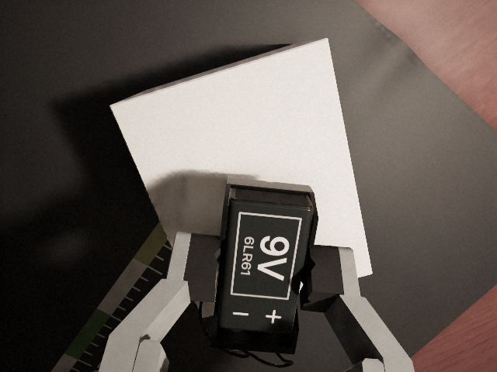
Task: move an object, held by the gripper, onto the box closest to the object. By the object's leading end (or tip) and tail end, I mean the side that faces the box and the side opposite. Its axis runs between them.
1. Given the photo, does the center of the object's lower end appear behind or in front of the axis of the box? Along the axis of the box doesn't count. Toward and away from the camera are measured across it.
behind
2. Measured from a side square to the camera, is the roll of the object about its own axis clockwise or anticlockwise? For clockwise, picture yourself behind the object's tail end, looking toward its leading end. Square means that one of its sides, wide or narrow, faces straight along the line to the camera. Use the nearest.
clockwise
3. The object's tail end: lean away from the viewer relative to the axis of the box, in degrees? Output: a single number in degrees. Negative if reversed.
-3.8
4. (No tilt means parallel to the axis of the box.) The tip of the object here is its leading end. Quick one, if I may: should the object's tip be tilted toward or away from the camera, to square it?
Toward
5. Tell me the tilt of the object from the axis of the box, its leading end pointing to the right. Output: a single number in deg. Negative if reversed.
1.5
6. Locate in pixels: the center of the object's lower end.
[259, 251]
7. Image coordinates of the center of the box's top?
[255, 199]
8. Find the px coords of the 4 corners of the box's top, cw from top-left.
[107, 105], [328, 36], [374, 275], [201, 319]
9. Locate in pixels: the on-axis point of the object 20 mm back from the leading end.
[261, 281]
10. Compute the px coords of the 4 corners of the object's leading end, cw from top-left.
[227, 176], [309, 184], [287, 316], [215, 309]
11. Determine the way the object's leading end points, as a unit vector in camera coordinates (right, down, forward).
[0.00, -0.30, 0.95]
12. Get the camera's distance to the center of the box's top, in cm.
14.5 cm
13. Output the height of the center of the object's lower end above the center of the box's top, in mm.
23 mm
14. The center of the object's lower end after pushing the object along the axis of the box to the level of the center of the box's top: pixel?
[256, 223]
